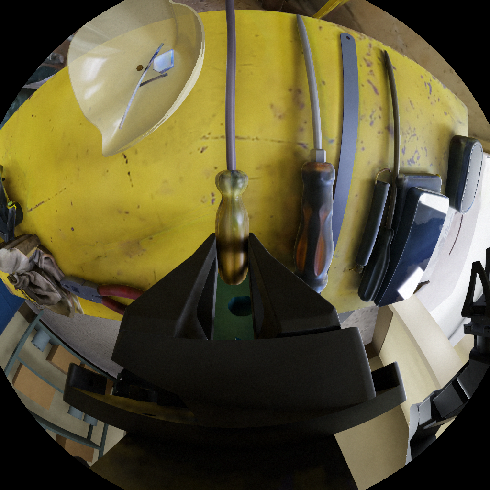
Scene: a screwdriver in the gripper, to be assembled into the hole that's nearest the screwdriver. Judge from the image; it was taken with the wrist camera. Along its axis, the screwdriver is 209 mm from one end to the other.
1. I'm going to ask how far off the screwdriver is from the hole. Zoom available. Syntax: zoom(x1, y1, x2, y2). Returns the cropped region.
zoom(150, 230, 330, 410)
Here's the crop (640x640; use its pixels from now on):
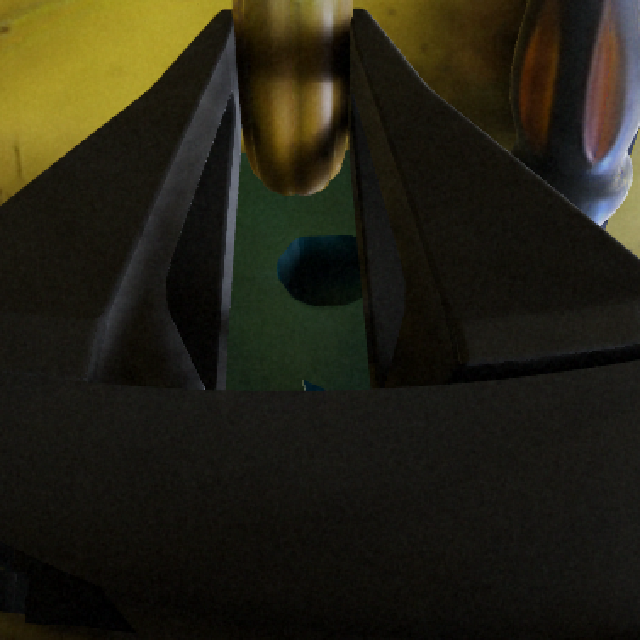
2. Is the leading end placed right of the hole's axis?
no
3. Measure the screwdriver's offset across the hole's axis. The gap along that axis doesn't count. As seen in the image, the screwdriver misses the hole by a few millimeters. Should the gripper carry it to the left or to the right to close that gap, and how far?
To the right, 5.5 mm
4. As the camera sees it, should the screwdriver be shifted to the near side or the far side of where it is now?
the far side
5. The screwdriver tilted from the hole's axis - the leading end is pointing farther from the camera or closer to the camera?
closer
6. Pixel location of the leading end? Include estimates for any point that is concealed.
[297, 179]
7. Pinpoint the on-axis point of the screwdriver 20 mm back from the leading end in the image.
[293, 88]
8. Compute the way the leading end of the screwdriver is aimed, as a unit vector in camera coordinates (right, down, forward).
[0.01, 0.90, 0.44]
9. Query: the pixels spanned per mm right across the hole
4.5
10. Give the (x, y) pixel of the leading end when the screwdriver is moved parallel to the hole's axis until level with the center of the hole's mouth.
[303, 278]
